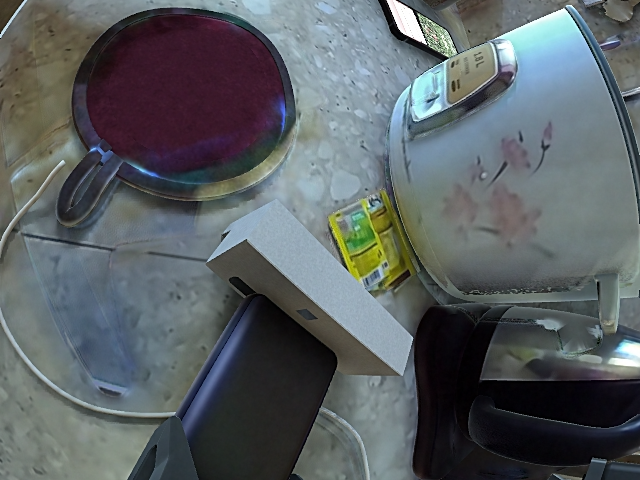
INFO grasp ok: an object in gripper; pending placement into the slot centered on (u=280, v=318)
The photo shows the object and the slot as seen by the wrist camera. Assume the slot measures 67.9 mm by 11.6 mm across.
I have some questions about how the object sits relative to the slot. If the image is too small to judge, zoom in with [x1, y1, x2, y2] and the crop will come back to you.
[110, 190, 400, 480]
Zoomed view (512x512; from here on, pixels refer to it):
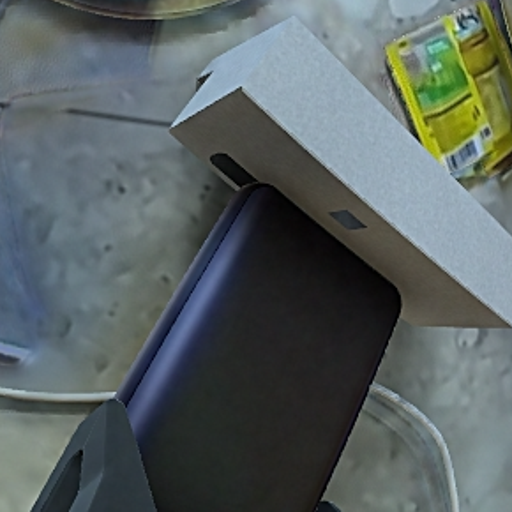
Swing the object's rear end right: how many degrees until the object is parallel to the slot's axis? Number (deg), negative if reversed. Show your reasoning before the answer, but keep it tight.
Leading end at (333, 239)
50 mm back along its center line: (256, 394)
If it were straight, that would be at (255, 394)
The difference has a component of 1.8 px right
At about 3.9 px/mm, that's 1.8 / 3.9 = 0.5 mm
Its rear end leans asin(0.5 / 50) = 1° that way, so its leading end points left
So: -1
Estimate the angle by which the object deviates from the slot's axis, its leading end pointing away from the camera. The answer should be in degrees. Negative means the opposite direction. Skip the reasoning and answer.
+1
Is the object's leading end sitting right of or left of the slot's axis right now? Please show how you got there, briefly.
Leading end at (333, 239), slot at (300, 226)
Gap along the axis ≈ 0.1 mm
Pushed straight in, it lands at (333, 239)
Its miss has a component of 35.1 px right
Scale that way ≈ 3.42 px/mm
Offset = 35.1 / 3.42 = 10.3 mm
So: right
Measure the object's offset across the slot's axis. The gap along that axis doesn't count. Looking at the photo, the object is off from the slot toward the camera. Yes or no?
Yes
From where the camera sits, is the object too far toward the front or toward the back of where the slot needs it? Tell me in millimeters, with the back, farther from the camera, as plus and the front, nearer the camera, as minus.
-3.1 mm
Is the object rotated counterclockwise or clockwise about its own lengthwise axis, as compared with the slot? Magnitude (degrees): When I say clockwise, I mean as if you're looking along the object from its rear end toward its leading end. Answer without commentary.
1° clockwise
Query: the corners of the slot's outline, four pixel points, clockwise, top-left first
(205, 158), (223, 150), (387, 285), (363, 285)
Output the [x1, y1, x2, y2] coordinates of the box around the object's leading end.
[257, 178, 399, 289]
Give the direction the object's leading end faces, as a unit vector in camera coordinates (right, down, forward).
[0.36, -0.69, 0.63]
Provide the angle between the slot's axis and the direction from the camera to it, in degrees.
68
